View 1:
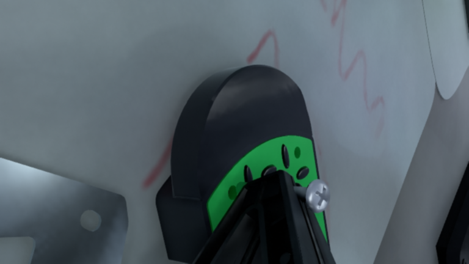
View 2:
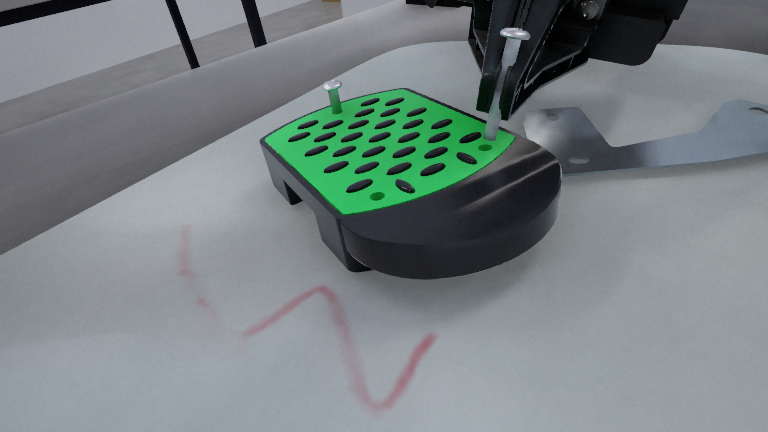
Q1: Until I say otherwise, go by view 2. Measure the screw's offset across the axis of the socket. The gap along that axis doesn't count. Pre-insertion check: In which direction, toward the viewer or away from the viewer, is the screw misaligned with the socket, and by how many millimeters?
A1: Toward the viewer, 1 mm
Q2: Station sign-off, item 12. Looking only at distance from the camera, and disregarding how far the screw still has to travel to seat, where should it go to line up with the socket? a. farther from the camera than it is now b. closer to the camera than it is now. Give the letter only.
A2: a
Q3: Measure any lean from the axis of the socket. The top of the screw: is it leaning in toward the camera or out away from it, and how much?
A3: Out away from the camera, 5 degrees
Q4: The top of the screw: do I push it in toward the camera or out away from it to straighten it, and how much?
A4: In toward the camera, 5 degrees
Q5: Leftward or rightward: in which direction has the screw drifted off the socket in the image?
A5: Rightward
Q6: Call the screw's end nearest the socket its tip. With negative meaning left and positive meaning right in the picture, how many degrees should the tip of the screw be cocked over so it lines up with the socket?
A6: 14°
